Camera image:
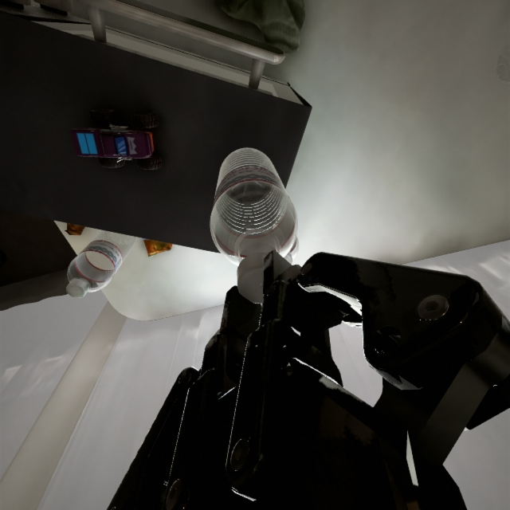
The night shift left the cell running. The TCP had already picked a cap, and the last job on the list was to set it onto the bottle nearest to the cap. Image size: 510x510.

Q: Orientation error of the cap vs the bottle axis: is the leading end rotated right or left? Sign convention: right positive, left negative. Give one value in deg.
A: 0.3

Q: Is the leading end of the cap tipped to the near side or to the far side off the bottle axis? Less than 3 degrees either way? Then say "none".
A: none

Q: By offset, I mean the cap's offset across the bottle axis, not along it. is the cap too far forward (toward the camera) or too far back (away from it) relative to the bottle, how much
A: too far back, 7 mm

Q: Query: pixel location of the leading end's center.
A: (260, 272)

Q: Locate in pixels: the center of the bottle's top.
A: (257, 249)

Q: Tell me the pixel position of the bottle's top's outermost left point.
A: (234, 252)

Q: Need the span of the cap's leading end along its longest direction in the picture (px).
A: 46 px

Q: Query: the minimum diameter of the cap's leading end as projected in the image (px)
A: 38 px

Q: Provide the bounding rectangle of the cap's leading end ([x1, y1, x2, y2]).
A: [236, 252, 283, 291]

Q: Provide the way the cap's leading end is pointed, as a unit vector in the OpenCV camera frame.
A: [-0.05, -0.50, 0.87]

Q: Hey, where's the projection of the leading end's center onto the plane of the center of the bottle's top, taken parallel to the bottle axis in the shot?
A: (258, 259)

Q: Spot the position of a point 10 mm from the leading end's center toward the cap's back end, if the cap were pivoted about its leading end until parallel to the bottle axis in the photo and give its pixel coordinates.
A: (261, 282)
